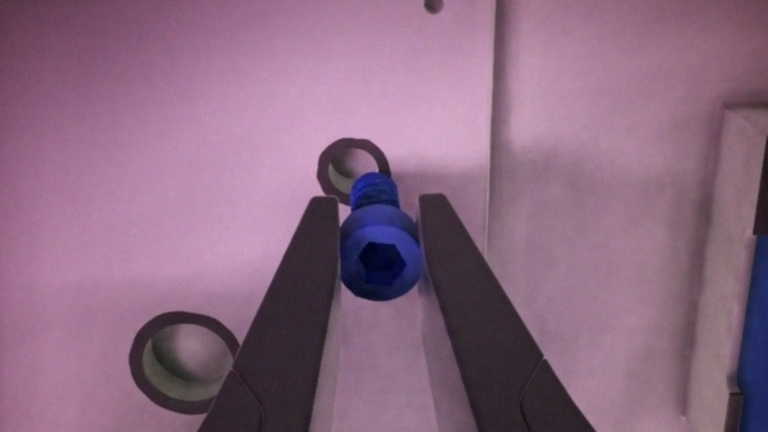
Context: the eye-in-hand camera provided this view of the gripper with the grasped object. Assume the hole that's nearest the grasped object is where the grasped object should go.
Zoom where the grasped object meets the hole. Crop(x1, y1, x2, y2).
crop(300, 80, 480, 260)
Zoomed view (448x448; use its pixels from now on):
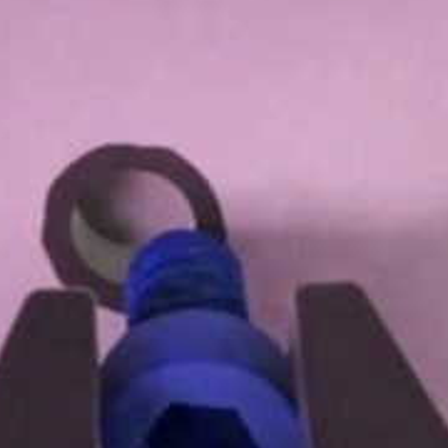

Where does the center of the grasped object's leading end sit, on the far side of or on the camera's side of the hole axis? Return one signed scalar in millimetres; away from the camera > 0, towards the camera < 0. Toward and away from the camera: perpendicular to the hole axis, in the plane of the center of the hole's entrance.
3.4

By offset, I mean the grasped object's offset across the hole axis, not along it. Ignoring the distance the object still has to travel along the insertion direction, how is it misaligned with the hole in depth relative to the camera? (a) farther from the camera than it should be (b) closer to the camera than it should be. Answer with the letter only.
a

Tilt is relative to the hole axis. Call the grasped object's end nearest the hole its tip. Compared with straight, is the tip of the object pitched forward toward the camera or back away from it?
The tip is pitched forward toward the camera.

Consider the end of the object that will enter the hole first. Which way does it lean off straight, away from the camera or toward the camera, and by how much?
Toward the camera, 3.2°

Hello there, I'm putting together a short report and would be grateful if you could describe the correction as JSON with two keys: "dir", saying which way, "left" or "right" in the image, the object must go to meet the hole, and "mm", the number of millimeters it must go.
{"dir": "left", "mm": 3.6}

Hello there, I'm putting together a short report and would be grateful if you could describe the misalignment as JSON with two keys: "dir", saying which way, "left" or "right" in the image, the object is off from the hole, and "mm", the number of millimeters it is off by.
{"dir": "right", "mm": 3.6}

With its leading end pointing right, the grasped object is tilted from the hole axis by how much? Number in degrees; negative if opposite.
0.2

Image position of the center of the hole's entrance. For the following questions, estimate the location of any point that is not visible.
[133, 230]

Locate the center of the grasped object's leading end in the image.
[184, 280]

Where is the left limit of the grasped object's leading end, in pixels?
[125, 280]

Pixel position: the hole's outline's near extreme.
[132, 169]

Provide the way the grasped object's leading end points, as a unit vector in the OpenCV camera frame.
[-0.02, -0.40, 0.92]

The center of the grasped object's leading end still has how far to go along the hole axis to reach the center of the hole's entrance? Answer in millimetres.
1.0 mm

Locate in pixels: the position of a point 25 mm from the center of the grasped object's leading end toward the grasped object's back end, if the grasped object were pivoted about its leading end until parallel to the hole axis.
[190, 413]

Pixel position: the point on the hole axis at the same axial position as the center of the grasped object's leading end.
[132, 234]

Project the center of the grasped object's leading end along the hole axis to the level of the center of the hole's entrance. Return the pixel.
[184, 275]
